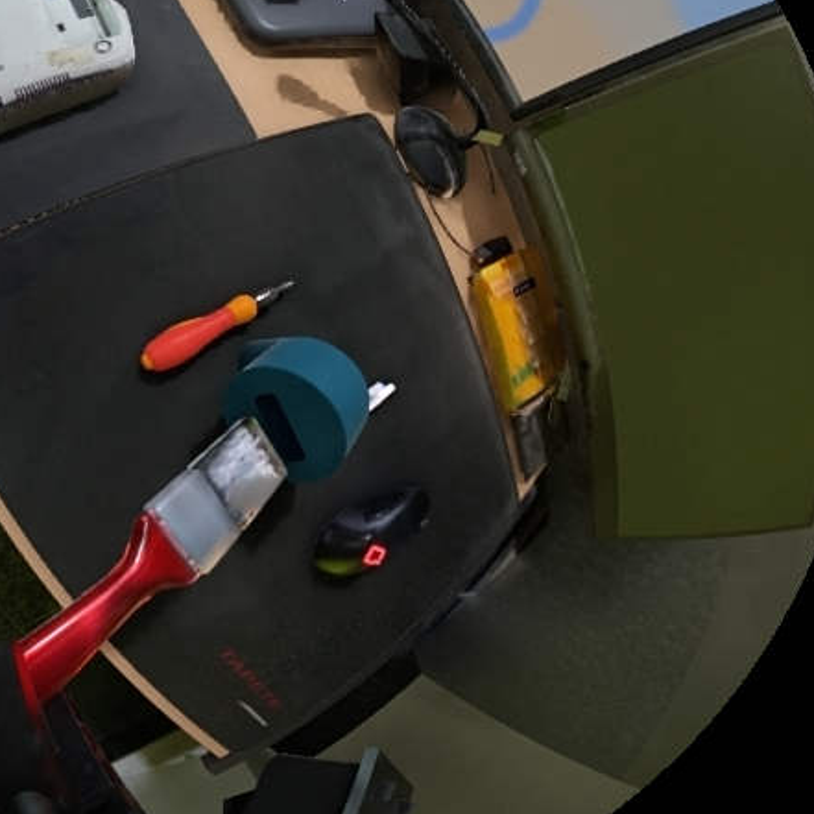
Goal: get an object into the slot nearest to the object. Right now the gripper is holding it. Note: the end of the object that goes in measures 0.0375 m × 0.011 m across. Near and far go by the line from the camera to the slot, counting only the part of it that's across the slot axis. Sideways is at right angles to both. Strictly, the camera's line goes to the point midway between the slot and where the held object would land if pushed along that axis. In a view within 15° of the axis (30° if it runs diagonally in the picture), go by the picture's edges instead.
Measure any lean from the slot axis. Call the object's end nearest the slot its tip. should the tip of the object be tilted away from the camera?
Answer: no
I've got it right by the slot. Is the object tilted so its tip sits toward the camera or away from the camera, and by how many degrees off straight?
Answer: Tip away from the camera, 2°
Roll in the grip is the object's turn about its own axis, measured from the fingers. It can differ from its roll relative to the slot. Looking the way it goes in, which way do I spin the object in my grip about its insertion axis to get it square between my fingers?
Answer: Clockwise
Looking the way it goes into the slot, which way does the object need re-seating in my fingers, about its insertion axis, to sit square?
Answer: Clockwise
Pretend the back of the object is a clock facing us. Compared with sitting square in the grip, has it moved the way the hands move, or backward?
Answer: It has moved backward, 6°.
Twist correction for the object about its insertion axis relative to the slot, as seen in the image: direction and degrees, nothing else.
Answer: clockwise 6°
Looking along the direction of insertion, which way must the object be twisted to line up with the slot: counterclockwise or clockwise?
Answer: clockwise
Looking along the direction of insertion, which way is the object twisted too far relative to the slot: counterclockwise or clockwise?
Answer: counterclockwise
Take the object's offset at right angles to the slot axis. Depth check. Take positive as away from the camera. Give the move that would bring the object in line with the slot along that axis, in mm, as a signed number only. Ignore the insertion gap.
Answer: -9.7
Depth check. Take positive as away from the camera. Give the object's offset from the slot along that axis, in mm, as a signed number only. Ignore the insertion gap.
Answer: +9.7
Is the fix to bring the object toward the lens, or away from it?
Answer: Toward the lens, 9.7 mm.
